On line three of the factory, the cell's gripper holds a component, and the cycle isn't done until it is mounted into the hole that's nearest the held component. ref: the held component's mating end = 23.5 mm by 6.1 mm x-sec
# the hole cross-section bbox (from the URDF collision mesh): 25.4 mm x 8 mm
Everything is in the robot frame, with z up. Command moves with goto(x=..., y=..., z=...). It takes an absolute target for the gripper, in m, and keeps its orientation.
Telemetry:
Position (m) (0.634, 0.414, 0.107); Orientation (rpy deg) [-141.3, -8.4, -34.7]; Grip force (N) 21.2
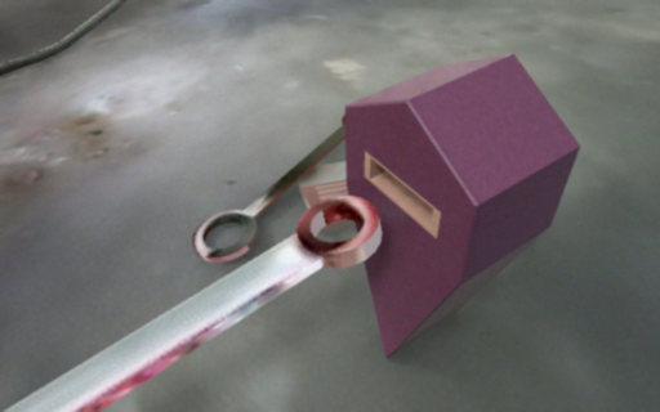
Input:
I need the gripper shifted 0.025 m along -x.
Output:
goto(x=0.609, y=0.414, z=0.107)

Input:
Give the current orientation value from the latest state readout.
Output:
[-141.3, -8.4, -34.7]
